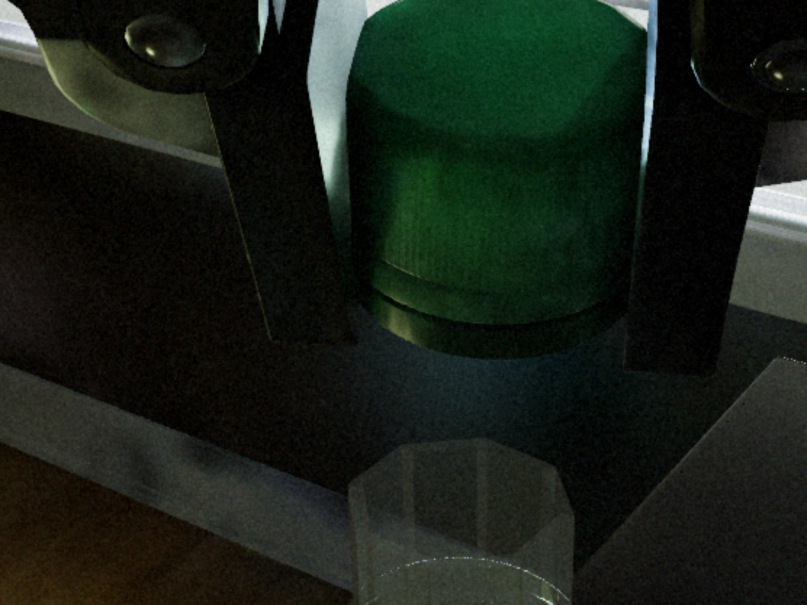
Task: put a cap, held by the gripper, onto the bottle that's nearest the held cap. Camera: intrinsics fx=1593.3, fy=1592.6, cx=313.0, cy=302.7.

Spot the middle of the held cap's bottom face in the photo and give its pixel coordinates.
[493, 262]

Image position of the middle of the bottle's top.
[458, 500]

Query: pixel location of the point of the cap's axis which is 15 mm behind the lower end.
[498, 115]

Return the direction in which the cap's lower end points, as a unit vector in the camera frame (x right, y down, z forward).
[0.05, 0.76, 0.64]

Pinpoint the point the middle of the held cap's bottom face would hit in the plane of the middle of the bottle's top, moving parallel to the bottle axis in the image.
[493, 481]

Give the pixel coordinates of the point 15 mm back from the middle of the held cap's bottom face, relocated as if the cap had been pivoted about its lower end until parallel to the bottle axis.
[494, 98]

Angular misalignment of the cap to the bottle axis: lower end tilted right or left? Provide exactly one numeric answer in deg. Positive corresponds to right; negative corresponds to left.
-1

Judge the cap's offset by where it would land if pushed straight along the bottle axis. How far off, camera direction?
3.0 mm too far from the camera.

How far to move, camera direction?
3.0 mm toward the camera.

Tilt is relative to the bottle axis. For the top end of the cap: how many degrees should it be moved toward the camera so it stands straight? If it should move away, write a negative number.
-11°

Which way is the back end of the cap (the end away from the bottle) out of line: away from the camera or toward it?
Toward it
